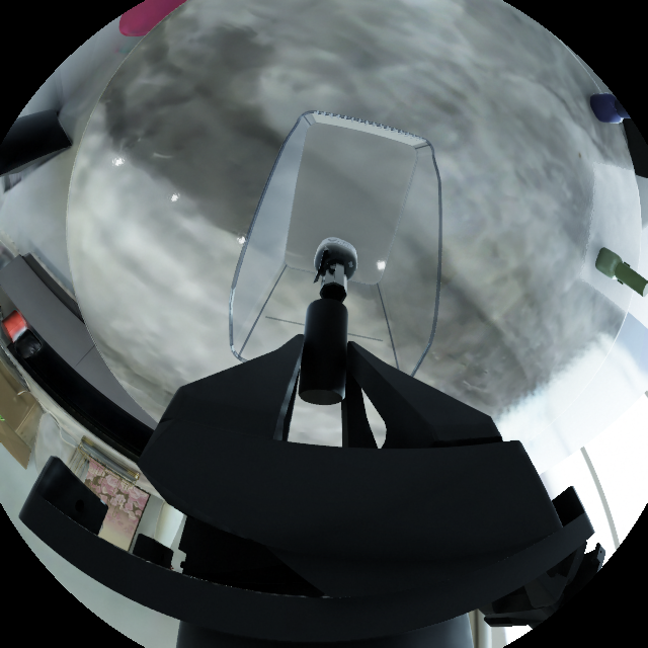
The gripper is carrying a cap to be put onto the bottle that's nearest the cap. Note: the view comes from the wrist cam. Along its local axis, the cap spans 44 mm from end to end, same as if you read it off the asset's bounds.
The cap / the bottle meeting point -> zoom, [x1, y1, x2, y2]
[200, 200, 420, 420]
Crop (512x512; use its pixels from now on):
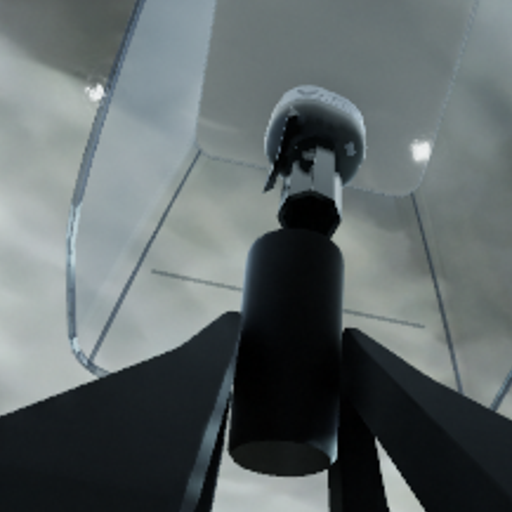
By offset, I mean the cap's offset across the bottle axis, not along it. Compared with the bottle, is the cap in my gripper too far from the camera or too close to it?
It's too close to the camera.
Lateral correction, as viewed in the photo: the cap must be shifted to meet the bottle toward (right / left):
Right
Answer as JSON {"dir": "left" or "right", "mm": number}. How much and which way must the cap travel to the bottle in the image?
{"dir": "right", "mm": 2}
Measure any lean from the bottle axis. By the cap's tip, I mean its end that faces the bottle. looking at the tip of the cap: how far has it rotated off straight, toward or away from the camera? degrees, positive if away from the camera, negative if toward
-18°
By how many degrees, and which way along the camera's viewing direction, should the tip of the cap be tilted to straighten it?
18° away from the camera
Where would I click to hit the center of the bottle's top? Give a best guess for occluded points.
(309, 218)
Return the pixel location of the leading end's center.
(295, 261)
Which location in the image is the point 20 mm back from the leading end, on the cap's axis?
(289, 341)
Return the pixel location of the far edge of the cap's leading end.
(292, 291)
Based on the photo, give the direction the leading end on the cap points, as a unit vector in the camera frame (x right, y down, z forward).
[0.06, -0.79, 0.61]
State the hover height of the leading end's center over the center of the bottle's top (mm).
25
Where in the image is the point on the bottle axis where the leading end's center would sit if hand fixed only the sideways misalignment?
(304, 271)
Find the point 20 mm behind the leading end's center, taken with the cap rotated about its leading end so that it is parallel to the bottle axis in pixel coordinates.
(288, 318)
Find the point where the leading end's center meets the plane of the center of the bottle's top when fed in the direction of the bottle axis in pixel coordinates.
(301, 209)
